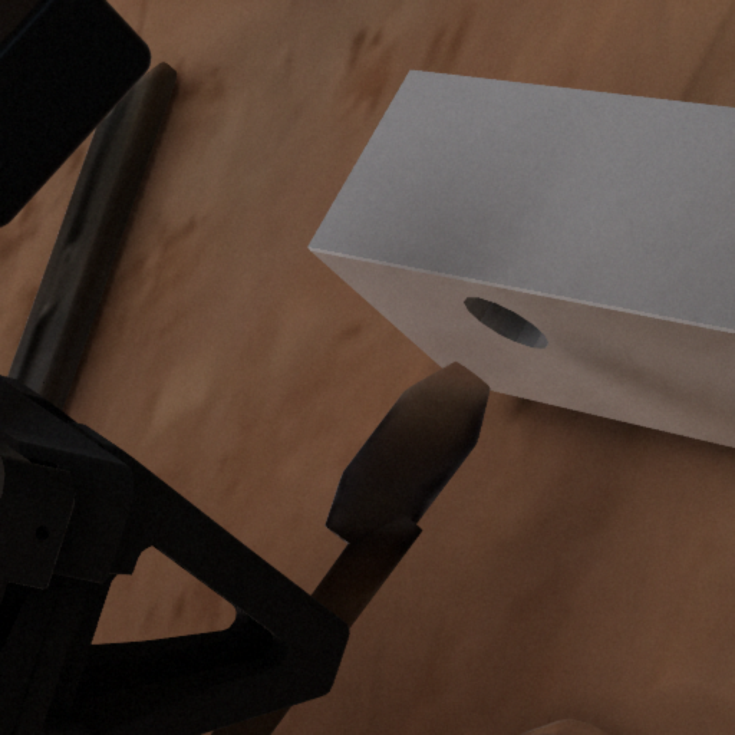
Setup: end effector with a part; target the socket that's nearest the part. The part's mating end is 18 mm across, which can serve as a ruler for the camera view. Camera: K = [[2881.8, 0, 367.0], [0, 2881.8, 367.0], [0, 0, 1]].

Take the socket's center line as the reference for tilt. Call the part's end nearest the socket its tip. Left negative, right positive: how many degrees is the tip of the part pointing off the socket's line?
7°
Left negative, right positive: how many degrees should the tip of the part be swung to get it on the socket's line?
-7°
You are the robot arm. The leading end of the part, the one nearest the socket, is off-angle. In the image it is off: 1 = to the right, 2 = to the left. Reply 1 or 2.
1
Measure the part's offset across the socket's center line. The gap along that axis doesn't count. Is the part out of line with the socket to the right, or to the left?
left
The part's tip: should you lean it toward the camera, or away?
away
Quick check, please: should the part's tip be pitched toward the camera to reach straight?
No
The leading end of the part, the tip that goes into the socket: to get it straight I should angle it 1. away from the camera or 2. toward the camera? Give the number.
1
